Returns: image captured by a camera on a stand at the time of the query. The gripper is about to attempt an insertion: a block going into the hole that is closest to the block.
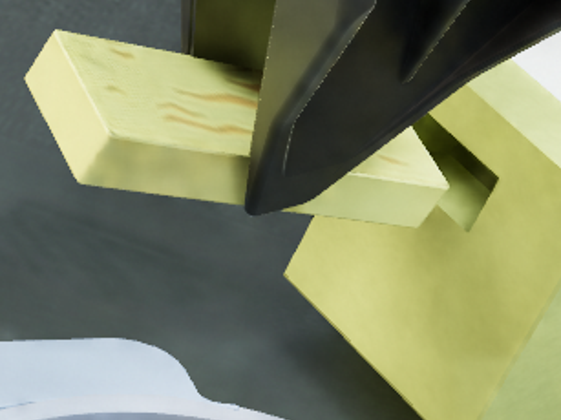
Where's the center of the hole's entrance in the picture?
[438, 164]
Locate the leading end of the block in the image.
[405, 161]
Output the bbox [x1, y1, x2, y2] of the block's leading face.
[360, 93, 452, 230]
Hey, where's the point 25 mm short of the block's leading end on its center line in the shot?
[303, 144]
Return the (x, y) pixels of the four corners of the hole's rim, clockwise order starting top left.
[409, 96], [499, 178], [468, 233], [380, 151]
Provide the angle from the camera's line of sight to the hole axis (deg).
40.1
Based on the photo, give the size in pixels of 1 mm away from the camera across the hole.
4.1
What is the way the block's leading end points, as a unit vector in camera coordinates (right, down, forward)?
[0.72, 0.07, 0.69]
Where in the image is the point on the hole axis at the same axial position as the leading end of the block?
[398, 163]
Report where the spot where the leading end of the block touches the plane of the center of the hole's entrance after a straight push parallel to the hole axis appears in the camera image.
[446, 162]
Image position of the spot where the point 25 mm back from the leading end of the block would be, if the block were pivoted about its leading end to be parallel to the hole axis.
[311, 157]
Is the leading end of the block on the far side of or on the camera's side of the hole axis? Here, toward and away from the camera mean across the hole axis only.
Camera's side
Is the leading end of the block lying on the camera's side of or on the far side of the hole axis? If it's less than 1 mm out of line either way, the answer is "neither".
Camera's side
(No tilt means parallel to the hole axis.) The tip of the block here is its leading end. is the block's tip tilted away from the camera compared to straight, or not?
no
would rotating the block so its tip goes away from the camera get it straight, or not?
yes
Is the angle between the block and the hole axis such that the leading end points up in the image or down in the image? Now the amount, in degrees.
5.3 deg down
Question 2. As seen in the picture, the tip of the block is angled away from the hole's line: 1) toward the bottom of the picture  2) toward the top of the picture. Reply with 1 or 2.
1
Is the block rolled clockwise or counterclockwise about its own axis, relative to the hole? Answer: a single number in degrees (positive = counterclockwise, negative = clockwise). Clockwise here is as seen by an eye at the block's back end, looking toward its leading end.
-9.7
